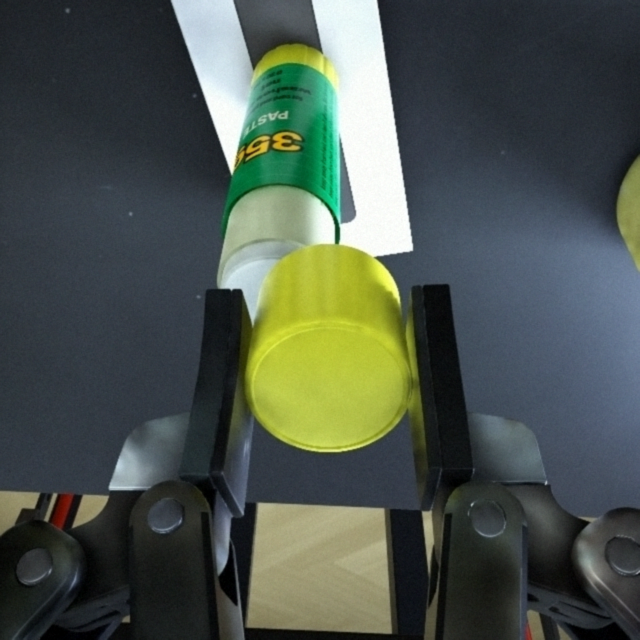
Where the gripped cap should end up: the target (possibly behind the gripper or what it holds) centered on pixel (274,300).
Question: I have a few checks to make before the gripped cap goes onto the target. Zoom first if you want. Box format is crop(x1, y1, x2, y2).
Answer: crop(100, 150, 430, 480)
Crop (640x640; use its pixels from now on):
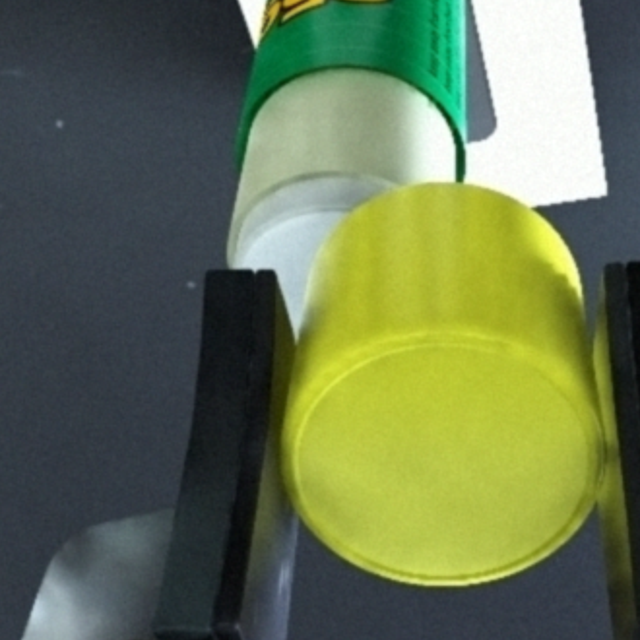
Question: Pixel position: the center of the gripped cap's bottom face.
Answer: [443, 305]
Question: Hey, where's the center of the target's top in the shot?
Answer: [338, 291]
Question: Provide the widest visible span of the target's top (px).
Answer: 216 px
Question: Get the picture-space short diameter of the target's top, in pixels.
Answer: 159 px
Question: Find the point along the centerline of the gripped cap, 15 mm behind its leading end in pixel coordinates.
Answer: [443, 382]
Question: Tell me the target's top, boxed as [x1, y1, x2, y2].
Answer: [230, 205, 446, 367]
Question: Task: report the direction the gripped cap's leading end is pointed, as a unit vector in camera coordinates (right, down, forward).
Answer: [0.01, -0.53, 0.85]
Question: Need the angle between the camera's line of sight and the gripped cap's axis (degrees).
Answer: 31°
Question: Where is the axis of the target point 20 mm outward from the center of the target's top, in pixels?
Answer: [325, 419]
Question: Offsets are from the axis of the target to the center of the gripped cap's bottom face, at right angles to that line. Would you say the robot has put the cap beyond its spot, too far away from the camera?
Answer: No
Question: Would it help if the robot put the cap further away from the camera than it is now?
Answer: Yes
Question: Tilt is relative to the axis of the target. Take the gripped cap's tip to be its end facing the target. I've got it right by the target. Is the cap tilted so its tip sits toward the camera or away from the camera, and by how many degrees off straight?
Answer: Tip away from the camera, 12°
